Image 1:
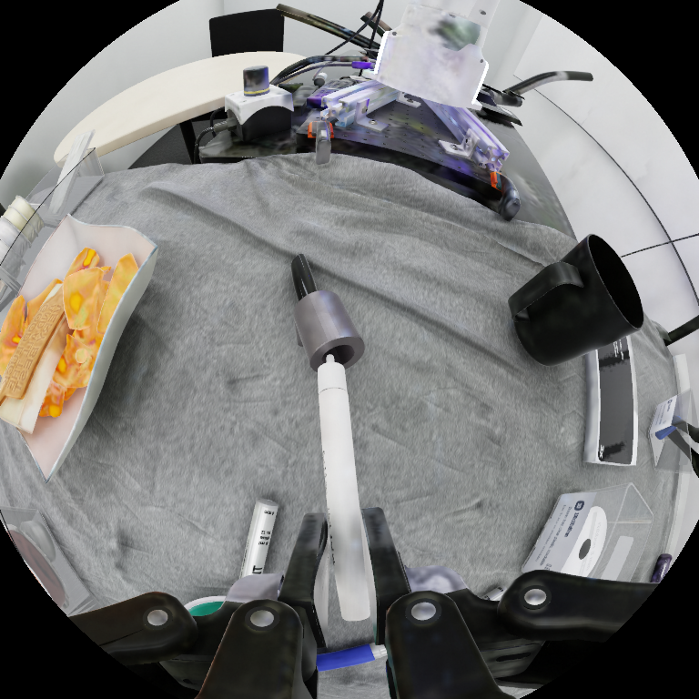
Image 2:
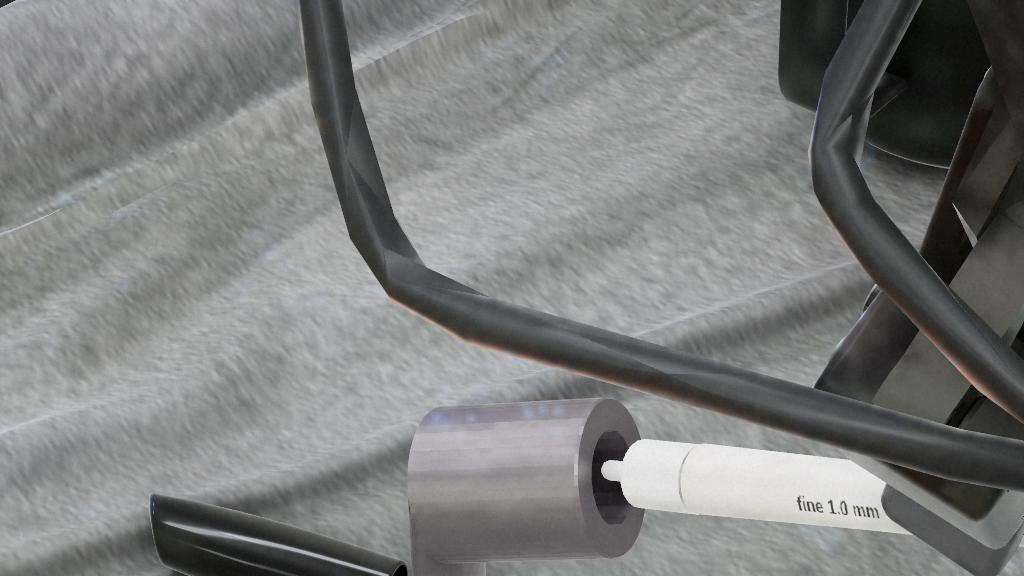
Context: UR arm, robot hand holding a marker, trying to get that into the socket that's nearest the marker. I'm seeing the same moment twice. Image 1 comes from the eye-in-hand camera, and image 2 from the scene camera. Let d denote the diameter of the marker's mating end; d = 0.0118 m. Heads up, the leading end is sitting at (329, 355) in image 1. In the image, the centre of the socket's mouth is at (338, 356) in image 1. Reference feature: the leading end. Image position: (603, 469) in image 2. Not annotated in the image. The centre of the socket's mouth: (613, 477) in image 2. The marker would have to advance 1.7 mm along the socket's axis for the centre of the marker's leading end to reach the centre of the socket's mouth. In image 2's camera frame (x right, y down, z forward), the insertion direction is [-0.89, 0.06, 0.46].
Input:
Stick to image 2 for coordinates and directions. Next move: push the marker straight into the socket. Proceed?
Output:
Not yet. Tilt the marker's back end 7 deg toward the top of the picture and 14 deg further from the camera, pivoting on its leading end. Shift the marker 7 mm further from the camera. Then guide it straight in.
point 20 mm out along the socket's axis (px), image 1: (353, 391)
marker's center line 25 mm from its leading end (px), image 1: (333, 402)
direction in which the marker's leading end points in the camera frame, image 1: [-0.10, -0.76, 0.65]
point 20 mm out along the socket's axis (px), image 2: (717, 473)
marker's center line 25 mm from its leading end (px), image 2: (717, 481)
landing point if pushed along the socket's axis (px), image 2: (595, 469)
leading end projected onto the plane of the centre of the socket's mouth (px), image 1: (328, 352)
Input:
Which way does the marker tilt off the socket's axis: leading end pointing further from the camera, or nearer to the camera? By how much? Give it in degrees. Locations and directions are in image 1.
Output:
further, 7 deg
